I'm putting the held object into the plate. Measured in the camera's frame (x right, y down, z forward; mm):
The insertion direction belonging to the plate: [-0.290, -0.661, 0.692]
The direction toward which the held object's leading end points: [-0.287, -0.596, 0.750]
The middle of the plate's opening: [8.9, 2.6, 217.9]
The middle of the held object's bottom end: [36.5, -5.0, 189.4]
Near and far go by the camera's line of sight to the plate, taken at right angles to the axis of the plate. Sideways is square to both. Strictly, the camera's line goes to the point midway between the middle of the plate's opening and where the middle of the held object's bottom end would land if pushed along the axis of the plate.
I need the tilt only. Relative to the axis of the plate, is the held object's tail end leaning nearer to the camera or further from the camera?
nearer
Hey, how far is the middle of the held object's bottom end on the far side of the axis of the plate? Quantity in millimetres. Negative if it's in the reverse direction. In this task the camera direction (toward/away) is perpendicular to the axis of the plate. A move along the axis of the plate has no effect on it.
-13.6
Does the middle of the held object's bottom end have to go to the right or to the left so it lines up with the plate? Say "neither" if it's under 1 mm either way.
left
